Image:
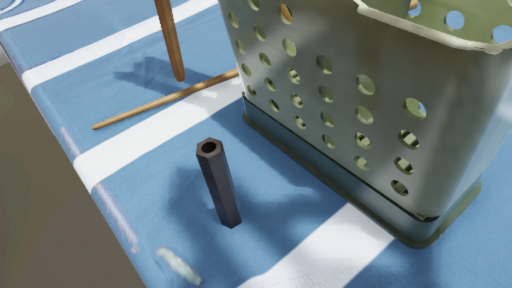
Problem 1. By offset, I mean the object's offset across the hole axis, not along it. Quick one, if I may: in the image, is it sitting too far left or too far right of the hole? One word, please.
left
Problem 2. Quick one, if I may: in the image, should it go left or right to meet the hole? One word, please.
right
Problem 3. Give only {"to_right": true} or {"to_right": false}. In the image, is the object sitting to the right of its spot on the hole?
{"to_right": false}
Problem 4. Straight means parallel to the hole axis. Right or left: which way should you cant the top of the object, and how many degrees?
Left, 4 degrees
